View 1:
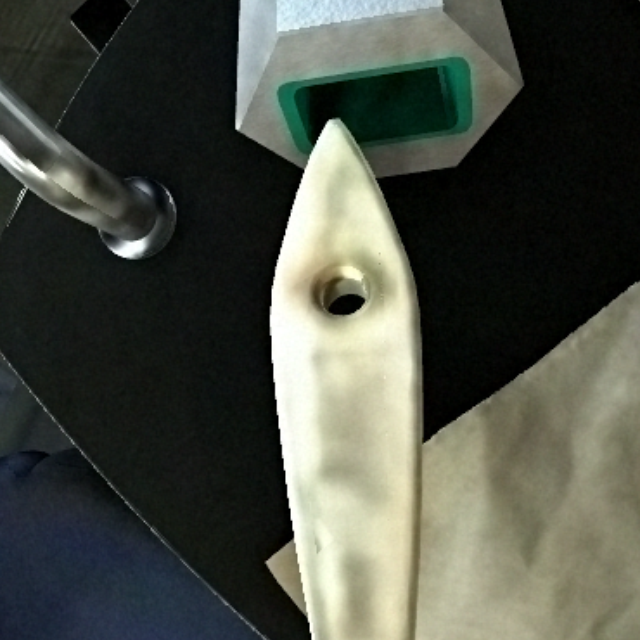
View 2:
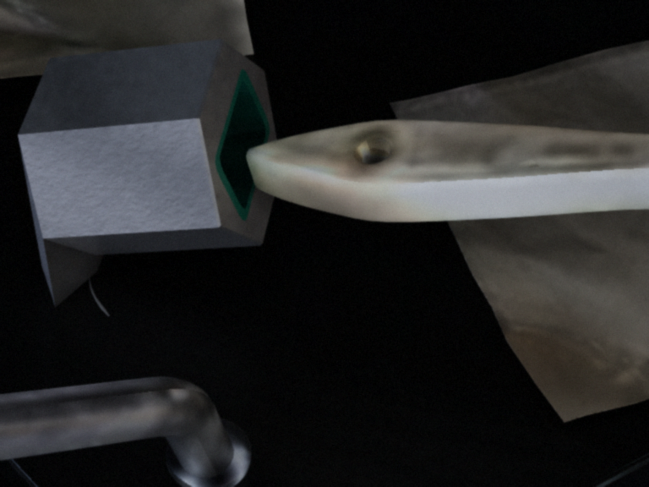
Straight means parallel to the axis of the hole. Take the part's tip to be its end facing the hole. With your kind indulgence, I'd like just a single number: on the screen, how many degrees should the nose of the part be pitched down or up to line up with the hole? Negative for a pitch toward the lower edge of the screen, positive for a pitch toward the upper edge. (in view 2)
-4°

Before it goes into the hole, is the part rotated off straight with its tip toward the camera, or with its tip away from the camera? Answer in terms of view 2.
It's rotated with its tip toward the camera.

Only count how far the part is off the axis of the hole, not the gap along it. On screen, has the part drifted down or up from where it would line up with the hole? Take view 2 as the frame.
Down

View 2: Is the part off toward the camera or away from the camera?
toward the camera

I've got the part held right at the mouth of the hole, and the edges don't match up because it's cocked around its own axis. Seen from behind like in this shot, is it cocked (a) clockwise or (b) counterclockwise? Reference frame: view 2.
a
